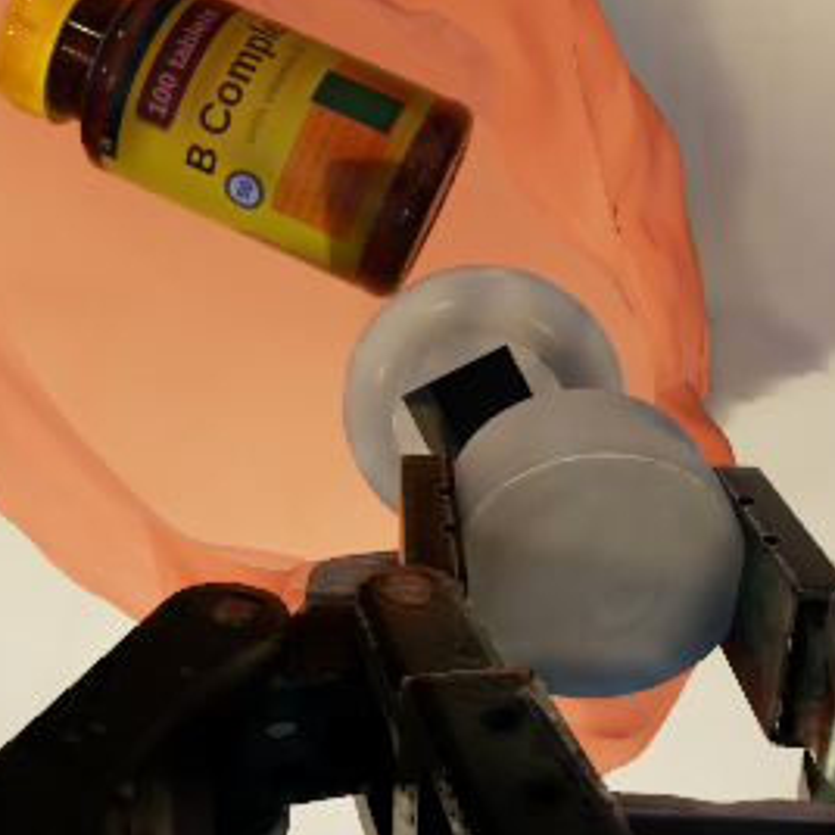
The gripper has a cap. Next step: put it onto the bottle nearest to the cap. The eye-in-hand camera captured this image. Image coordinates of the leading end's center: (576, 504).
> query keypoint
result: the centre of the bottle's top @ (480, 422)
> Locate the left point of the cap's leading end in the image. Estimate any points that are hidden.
(444, 506)
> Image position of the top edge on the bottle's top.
(481, 334)
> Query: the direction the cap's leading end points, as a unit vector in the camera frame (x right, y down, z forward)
[0.05, -0.43, 0.90]
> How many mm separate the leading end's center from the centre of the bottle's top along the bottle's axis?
Unclear from nearly end-on: probably 29 to 51 mm. A side view would help.
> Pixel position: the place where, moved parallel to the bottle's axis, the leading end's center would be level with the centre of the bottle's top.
(561, 462)
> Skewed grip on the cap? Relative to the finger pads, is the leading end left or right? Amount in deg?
0 degrees
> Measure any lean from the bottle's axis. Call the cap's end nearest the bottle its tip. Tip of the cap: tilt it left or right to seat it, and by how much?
Right by 4°
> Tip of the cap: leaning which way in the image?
Left
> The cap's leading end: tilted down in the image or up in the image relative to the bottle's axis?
up
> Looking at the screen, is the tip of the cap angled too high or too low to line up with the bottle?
Too high
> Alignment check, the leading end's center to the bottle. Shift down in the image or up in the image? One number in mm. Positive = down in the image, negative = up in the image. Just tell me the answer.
-6.9
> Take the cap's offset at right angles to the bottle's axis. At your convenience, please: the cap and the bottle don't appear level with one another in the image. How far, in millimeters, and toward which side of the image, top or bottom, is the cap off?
Toward the bottom, 6.9 mm
